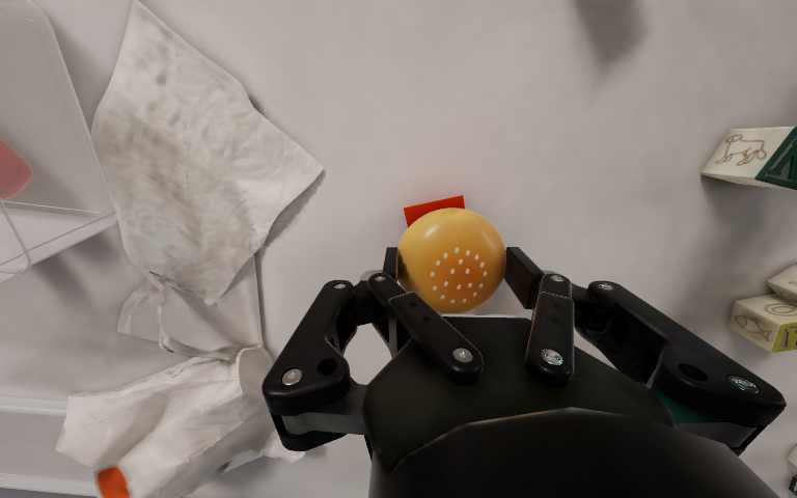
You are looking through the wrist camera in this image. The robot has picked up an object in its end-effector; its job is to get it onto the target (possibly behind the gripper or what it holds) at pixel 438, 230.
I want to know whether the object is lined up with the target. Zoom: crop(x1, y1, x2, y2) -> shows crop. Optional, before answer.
crop(340, 170, 530, 360)
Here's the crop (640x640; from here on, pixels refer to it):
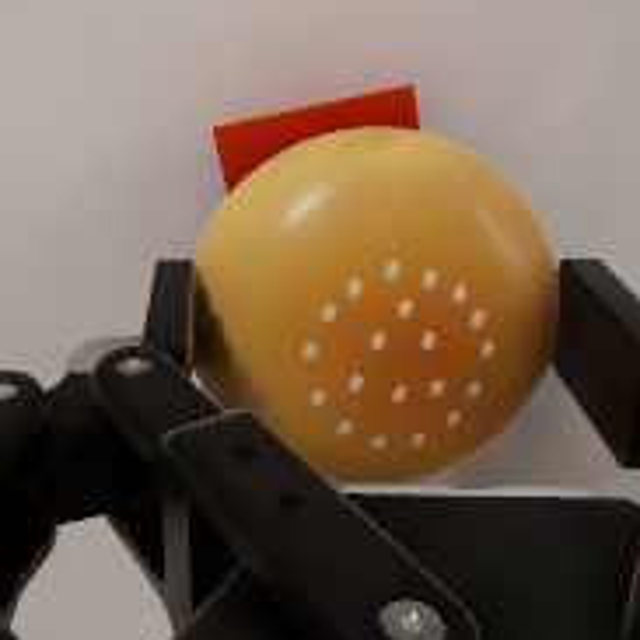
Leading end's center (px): (368, 312)
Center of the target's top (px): (329, 204)
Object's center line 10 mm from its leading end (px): (377, 328)
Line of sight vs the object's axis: 21 degrees
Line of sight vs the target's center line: 20 degrees
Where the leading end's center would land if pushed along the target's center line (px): (362, 295)
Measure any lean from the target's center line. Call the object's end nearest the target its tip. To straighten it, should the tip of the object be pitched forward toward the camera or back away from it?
The tip should be pitched forward toward the camera.
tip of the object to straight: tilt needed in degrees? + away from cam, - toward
-7°
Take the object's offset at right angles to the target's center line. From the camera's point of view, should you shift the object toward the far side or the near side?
The near side
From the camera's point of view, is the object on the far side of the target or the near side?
The far side
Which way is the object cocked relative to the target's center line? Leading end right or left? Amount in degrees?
Left, 4 degrees
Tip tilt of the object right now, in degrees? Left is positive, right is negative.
+4°
